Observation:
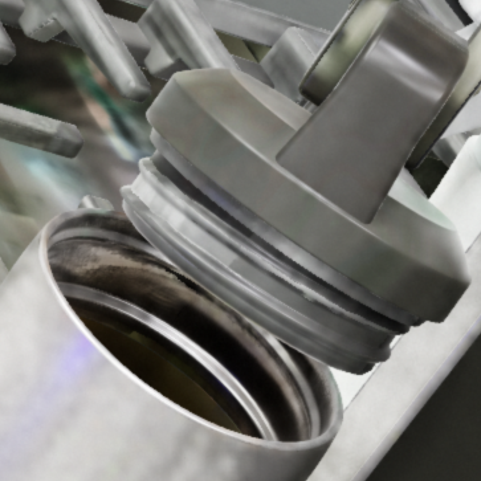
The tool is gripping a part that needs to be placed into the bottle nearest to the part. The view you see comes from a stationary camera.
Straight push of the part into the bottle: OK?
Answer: No. Swing the part's upper end 15.7° nearer to the camera, pivoting on its bottom. Shift the part 4.0 mm to the left and 8.1 mm nearer to the camera. Then guide it straight in.
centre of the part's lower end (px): (241, 291)
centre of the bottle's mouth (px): (192, 325)
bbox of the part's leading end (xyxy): [119, 206, 362, 379]
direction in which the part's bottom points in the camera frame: [-0.56, 0.81, 0.15]
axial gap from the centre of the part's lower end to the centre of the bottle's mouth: 9.0 mm
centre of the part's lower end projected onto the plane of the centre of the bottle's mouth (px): (217, 324)
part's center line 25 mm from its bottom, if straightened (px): (306, 200)
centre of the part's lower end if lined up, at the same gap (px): (216, 293)
